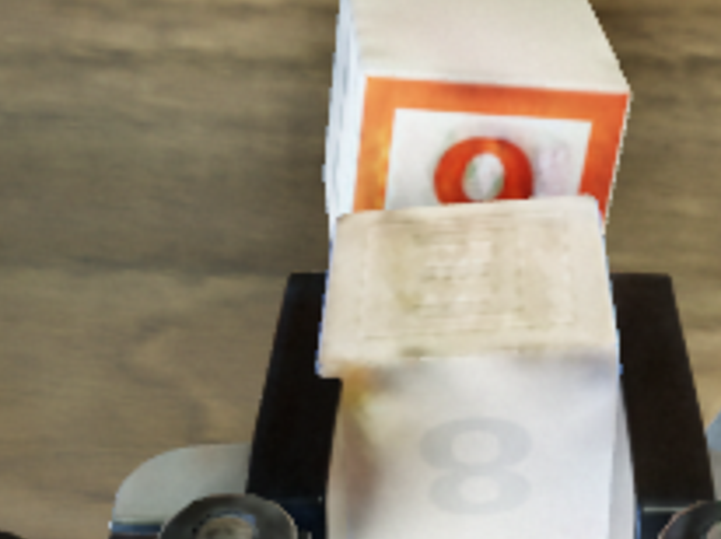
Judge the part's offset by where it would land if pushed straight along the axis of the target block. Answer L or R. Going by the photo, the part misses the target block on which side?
L

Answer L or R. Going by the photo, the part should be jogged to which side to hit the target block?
R

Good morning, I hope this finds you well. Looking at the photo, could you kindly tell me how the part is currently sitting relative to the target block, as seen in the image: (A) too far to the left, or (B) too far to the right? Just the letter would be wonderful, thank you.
A

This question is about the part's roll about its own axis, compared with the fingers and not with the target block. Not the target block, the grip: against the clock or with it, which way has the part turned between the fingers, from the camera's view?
against

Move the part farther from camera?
No

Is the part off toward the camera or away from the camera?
away from the camera

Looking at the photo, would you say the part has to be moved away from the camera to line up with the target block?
No

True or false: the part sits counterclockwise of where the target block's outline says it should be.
True.

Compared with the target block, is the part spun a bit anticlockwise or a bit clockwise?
anticlockwise

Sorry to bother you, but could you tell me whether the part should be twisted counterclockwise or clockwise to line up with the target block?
Clockwise

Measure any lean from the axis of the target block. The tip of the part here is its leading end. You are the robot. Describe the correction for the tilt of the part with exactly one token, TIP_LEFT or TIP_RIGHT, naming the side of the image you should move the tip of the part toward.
TIP_LEFT

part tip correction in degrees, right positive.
-6

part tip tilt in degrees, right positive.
6
